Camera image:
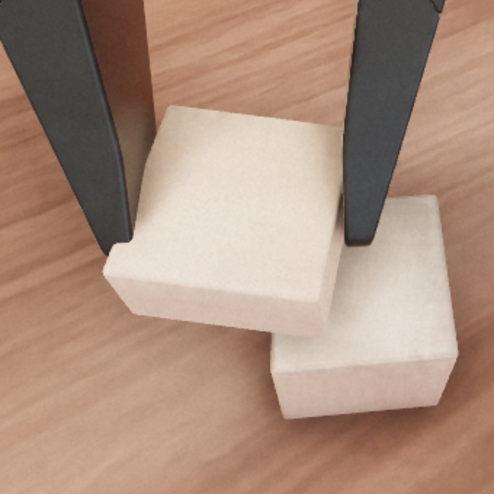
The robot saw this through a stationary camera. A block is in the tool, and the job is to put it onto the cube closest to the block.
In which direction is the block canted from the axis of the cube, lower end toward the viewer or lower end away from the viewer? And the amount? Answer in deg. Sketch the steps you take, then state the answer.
If it were straight, the block would be seen about 28° from end-on
It's seen about 27° from end-on
Its rear end leans 28 - 27 = 1° toward the viewer, so its lower end points away from the viewer
So: away, 1°
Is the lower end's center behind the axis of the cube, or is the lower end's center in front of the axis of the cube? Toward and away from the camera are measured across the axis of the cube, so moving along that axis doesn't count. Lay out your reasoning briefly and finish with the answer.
Lower end at [251, 241], cube at [361, 274]
Gap along the axis ≈ 3.8 mm
Pushed straight on, it lands at [254, 251]
Its miss has a component of 40.8 px away from the viewer
Scale that way ≈ 5.61 px/mm
Offset = 40.8 / 5.61 = 7.3 mm
So: behind
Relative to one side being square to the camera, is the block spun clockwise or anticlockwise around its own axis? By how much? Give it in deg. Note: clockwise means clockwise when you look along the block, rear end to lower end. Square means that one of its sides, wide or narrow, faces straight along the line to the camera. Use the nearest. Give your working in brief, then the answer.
Across its lower end, its midline runs from [161, 229] to [341, 252]
Square to the camera, that would run from [158, 270] to [338, 213]
So it's rolled about 28° clockwise
So: clockwise, 28°
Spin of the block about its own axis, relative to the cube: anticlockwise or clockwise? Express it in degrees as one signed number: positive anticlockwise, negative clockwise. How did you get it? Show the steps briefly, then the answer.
Across its lower end, its midline runs from [161, 229] to [341, 252]
Matched to the cube, that would run from [157, 246] to [342, 235]
So it's rolled about 12° clockwise
So: -12
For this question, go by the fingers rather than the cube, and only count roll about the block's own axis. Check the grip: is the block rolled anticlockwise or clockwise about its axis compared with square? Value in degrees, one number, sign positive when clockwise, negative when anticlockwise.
+11
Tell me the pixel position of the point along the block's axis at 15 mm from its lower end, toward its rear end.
[238, 195]
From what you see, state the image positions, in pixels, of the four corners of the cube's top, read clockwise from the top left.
[273, 201], [438, 192], [459, 357], [269, 373]
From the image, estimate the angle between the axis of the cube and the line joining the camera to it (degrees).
24°
